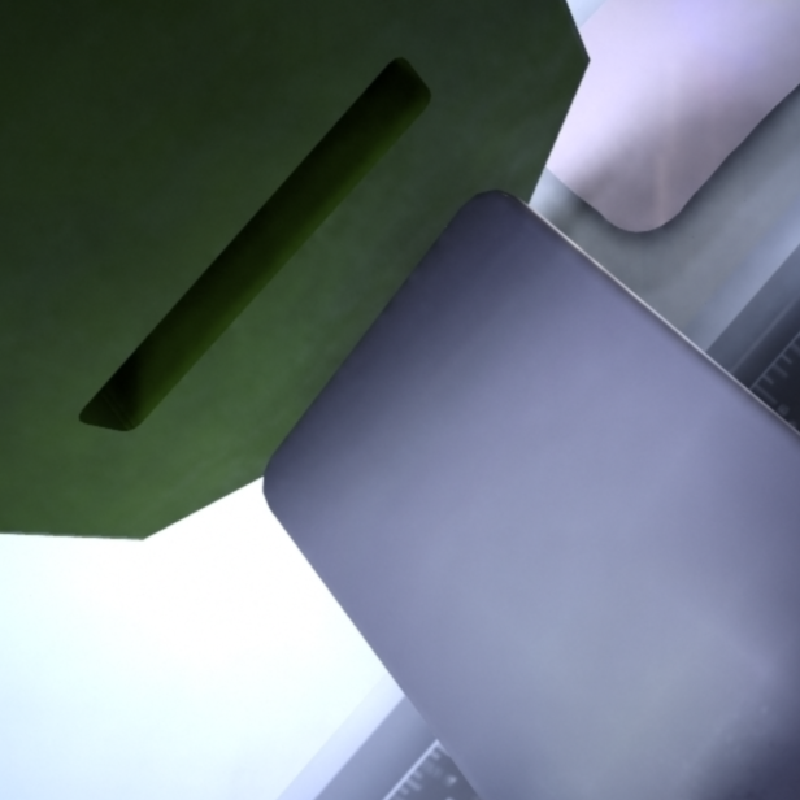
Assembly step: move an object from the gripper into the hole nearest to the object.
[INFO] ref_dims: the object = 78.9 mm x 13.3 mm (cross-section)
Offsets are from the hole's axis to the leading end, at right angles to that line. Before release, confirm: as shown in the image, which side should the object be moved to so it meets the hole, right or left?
Left

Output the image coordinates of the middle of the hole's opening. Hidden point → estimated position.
[254, 259]

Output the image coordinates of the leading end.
[376, 342]

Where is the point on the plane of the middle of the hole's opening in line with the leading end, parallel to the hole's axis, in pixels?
[346, 310]

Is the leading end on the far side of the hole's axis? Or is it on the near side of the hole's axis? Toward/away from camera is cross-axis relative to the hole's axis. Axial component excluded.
far side

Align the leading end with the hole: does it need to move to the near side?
yes

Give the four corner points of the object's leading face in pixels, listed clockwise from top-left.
[471, 185], [503, 208], [295, 475], [255, 470]

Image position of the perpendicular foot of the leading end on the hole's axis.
[287, 296]

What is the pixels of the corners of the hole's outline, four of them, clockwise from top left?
[399, 50], [435, 97], [132, 433], [72, 421]

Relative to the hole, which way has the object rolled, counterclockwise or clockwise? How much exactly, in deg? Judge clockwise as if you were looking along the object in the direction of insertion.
7.8 degrees counterclockwise

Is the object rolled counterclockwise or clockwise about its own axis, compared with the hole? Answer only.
counterclockwise

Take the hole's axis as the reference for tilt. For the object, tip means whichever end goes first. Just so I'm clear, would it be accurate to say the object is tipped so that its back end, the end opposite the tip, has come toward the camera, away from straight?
Yes

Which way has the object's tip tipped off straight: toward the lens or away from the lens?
Away from the lens, by 8.5°.

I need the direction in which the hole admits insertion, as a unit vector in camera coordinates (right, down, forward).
[-0.62, -0.70, 0.35]

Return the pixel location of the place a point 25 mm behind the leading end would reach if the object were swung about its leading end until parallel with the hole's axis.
[455, 428]

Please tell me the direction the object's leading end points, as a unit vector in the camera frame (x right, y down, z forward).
[-0.58, -0.65, 0.48]

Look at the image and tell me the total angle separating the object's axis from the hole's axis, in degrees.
8.5
